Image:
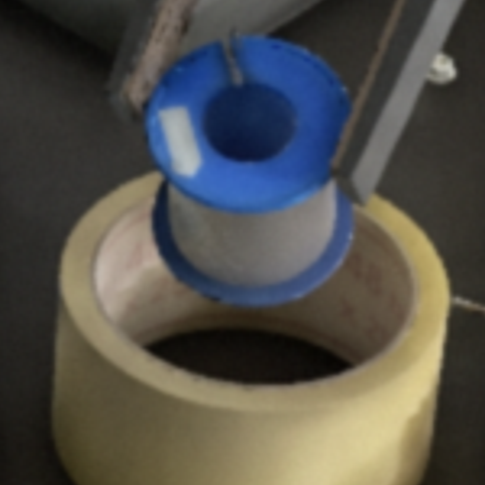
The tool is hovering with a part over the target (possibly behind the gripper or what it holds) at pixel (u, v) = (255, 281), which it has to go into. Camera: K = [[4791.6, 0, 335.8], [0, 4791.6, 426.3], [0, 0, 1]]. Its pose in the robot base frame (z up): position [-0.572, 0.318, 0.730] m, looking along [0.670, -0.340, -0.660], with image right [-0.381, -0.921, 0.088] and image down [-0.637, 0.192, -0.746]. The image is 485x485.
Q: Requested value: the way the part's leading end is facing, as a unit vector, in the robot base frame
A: [0.26, -0.20, -0.95]
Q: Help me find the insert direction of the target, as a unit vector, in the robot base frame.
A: [0.00, 0.00, -1.00]
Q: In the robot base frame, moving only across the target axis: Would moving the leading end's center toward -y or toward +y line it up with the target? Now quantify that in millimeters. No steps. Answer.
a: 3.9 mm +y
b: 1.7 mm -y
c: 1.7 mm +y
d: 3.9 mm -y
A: d
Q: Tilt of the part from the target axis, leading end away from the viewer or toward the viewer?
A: Away
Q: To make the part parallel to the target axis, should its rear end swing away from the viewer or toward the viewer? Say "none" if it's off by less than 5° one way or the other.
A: Away
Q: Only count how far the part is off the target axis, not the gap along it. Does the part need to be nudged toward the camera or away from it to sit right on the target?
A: Away from it
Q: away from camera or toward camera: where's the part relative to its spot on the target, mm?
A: toward camera, 4.7 mm
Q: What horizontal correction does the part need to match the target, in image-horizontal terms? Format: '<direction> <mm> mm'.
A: right 2.1 mm
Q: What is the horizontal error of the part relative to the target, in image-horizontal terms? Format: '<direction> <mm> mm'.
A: left 2.1 mm
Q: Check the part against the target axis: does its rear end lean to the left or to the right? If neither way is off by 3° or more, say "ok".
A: Left
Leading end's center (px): (252, 222)
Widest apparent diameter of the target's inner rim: 319 px
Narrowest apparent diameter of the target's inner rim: 203 px
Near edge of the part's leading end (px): (246, 307)
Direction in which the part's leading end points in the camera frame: [0.00, 0.50, 0.86]
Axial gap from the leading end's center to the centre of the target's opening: 22.6 mm
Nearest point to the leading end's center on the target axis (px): (262, 210)
